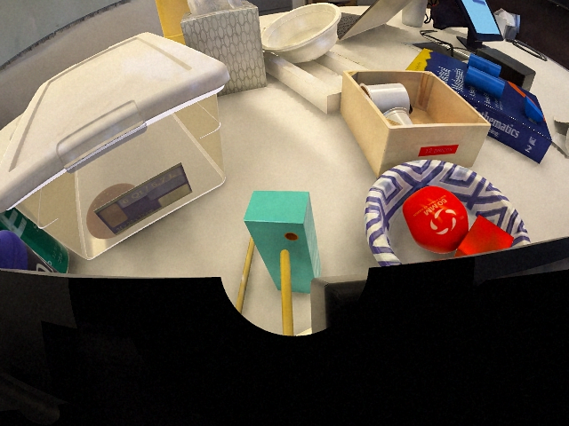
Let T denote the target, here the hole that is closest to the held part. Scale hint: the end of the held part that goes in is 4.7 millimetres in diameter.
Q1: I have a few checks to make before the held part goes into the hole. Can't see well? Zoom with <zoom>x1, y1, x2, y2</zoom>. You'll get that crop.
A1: <zoom>250, 220, 350, 320</zoom>
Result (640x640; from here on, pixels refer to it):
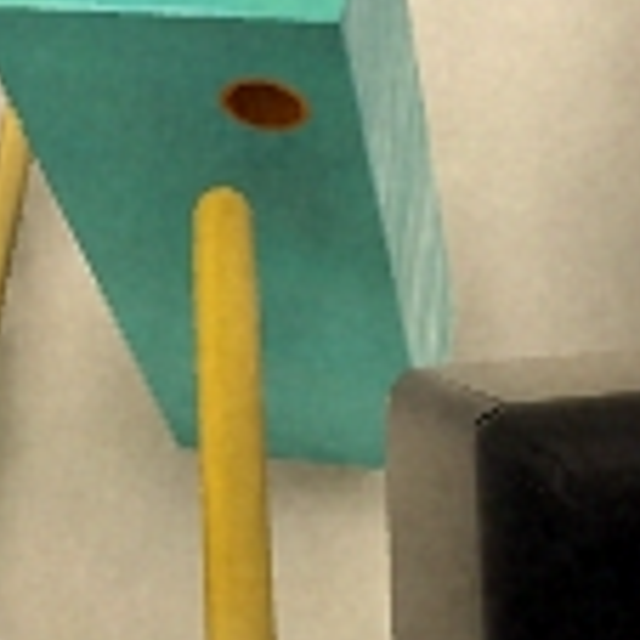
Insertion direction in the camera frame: [0.19, -0.77, 0.60]
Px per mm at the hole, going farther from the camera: 6.9
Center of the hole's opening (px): (264, 105)
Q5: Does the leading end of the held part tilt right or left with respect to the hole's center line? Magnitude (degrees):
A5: Left, 12.8°
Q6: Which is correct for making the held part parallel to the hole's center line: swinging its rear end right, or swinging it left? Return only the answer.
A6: Left
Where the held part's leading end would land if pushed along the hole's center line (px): (237, 131)
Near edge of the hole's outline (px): (269, 85)
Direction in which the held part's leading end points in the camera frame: [-0.03, -0.78, 0.62]
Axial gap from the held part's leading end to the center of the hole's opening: 0.0065 m
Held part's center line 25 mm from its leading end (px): (234, 495)
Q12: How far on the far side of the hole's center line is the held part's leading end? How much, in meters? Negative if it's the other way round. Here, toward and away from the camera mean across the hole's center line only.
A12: +0.0046
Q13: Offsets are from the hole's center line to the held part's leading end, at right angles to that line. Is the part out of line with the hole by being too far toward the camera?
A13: No
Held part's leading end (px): (222, 199)
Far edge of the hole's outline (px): (260, 124)
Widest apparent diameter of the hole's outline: 75 px
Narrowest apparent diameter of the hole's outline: 41 px
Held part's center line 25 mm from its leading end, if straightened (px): (157, 490)
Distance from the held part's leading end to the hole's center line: 0.0049 m
